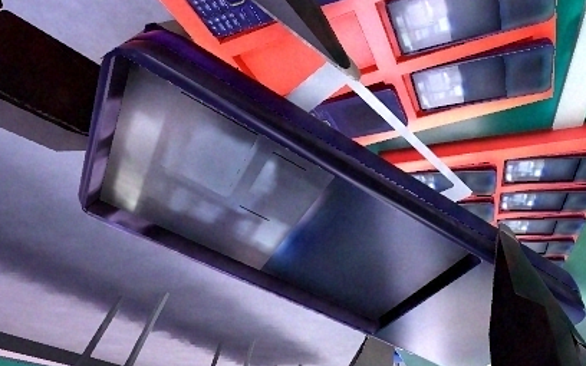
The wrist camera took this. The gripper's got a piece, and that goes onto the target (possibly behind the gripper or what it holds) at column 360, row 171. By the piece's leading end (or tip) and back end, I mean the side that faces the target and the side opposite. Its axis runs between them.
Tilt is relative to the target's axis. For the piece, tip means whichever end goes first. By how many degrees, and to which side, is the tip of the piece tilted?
5° to the right
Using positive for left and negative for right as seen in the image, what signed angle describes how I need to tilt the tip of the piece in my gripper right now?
5°
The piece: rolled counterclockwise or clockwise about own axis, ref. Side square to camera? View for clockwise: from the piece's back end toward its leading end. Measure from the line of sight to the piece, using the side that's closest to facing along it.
Clockwise
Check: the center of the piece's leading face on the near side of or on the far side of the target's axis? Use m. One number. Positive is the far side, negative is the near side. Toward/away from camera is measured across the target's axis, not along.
0.000
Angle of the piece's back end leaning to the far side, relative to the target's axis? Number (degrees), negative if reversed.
-12
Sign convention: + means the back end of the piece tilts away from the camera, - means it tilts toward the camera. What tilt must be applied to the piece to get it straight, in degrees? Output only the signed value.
+12
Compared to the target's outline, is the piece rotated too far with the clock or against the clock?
against
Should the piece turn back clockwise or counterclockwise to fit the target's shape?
clockwise
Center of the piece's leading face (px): (355, 228)
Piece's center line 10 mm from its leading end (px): (349, 259)
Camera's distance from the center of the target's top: 10.1 cm
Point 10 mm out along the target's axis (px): (358, 196)
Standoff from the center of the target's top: 0.021 m
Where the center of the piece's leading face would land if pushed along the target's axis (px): (360, 172)
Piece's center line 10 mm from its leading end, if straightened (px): (352, 263)
